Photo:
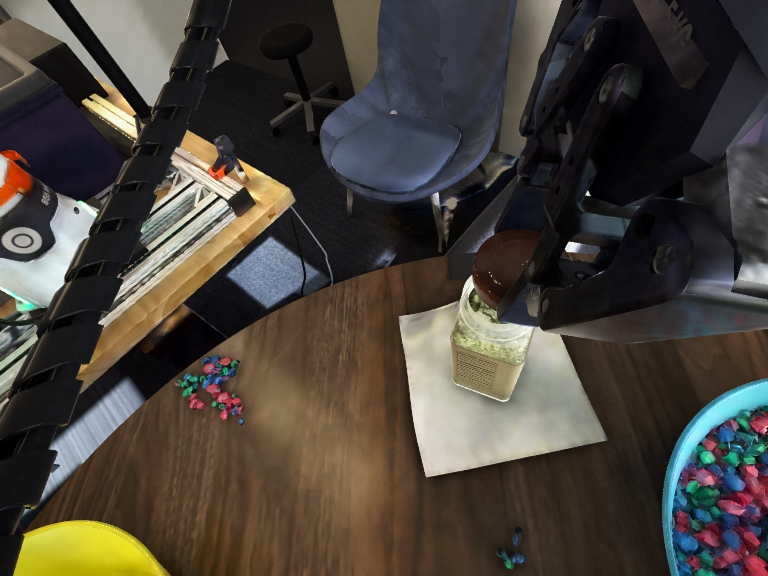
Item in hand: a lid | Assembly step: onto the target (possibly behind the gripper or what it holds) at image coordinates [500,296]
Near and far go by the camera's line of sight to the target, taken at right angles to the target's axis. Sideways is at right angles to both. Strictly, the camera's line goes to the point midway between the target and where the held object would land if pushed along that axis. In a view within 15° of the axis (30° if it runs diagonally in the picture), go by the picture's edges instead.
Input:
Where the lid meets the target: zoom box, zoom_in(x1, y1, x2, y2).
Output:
zoom_in(410, 180, 630, 400)
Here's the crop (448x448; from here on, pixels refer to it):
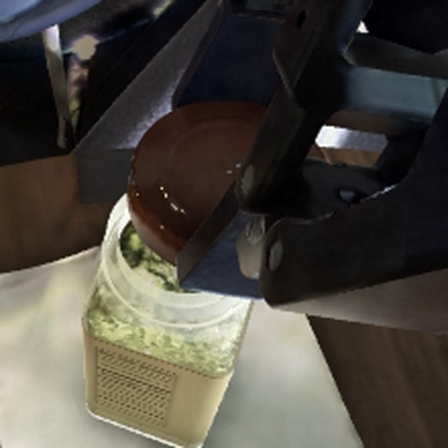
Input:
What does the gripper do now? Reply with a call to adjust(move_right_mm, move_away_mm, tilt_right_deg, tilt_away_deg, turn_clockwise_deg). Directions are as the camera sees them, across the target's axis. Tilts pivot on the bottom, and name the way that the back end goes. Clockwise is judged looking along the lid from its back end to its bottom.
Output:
adjust(-6.6, -9.2, -2, 1, 0)
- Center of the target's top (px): (183, 236)
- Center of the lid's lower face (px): (220, 199)
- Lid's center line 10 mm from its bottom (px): (227, 177)
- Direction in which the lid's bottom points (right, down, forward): [0.14, 0.50, 0.85]
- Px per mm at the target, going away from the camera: 3.4
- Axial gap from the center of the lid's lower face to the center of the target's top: 5.4 mm
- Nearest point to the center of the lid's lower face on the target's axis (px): (185, 225)
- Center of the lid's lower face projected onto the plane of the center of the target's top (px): (217, 211)
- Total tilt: 2°
